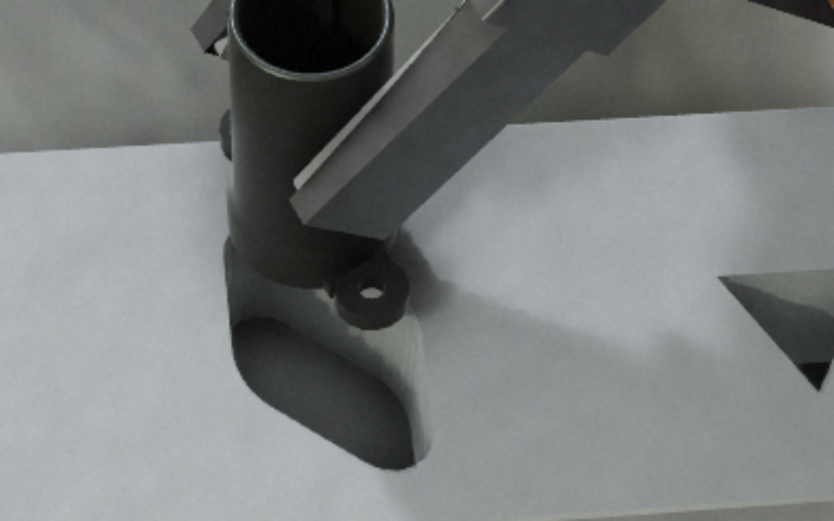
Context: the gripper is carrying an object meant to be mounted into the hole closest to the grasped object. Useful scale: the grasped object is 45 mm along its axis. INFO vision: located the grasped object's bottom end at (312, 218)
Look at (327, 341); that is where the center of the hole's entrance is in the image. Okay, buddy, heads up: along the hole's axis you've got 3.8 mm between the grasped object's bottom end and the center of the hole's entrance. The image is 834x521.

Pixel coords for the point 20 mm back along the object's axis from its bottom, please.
(312, 131)

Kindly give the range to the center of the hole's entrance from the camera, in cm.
44.0 cm

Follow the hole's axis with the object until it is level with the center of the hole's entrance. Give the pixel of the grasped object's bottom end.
(312, 233)

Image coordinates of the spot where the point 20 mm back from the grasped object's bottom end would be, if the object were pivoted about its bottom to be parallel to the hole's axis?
(317, 138)

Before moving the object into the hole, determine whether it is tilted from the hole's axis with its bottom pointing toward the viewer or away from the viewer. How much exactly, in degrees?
3 deg toward

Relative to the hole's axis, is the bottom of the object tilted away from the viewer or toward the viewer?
toward

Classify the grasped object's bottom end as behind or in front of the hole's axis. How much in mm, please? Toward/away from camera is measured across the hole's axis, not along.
17.5 mm behind

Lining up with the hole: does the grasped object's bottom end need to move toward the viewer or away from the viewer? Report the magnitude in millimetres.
17.5 mm toward

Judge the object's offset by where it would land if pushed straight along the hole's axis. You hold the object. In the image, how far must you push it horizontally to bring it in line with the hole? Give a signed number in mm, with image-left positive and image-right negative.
-3.0 mm

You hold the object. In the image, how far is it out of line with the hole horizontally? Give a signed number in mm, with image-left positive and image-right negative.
+3.0 mm

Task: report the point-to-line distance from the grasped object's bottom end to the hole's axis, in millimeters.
17.8
